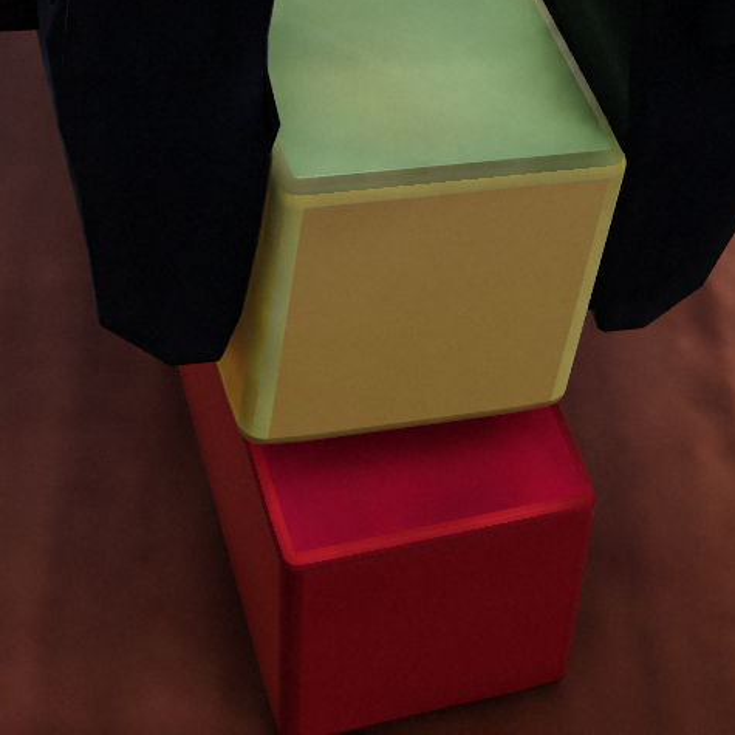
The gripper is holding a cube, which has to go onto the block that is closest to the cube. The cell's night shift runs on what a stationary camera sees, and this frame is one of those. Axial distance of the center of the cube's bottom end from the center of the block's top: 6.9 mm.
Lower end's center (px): (362, 314)
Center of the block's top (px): (355, 279)
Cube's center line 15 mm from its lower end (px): (385, 191)
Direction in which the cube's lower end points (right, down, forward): [-0.16, 0.76, 0.63]
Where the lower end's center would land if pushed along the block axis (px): (360, 365)
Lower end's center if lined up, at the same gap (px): (358, 229)
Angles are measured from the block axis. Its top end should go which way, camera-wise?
Toward the camera.
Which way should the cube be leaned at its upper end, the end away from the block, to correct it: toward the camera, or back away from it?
Toward the camera
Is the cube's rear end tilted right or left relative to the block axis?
Right
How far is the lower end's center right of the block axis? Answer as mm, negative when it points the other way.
0.8
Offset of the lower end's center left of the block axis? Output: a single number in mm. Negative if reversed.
-0.8
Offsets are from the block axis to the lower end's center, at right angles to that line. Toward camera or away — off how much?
10.7 mm toward the camera.
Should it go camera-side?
No.
